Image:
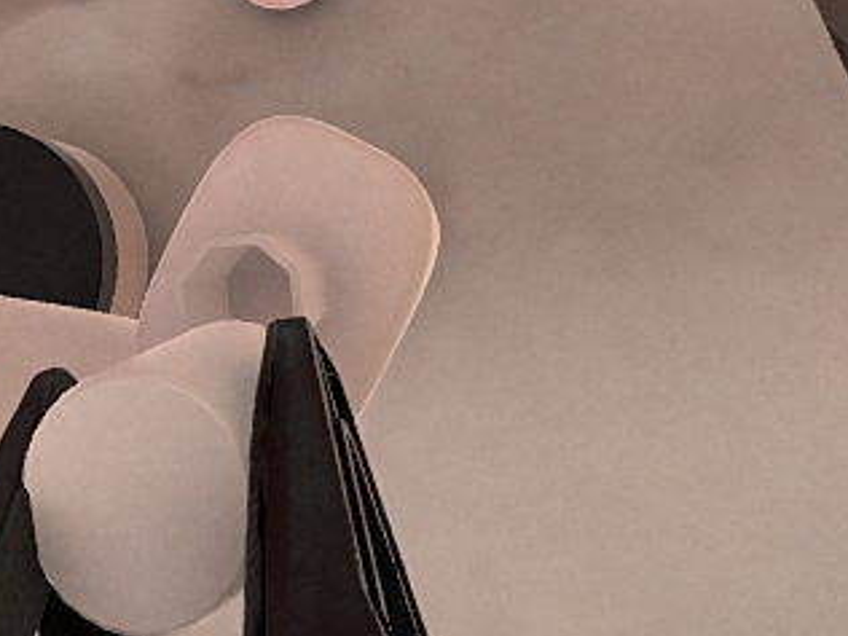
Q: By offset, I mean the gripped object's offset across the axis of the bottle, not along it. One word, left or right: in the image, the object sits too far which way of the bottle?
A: right

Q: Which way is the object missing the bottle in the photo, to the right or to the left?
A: It's missing it to the right.

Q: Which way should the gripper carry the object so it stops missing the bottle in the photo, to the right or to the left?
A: It should carry it to the left.

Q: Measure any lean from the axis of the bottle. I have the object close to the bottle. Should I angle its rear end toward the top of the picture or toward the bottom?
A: Top

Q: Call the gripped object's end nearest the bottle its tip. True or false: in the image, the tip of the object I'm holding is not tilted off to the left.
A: True

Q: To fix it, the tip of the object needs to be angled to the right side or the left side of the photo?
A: It needs to be angled to the left side.

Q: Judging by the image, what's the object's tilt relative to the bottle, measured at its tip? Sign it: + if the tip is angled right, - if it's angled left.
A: 4°

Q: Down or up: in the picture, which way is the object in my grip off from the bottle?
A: down

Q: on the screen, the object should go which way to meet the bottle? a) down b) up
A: b
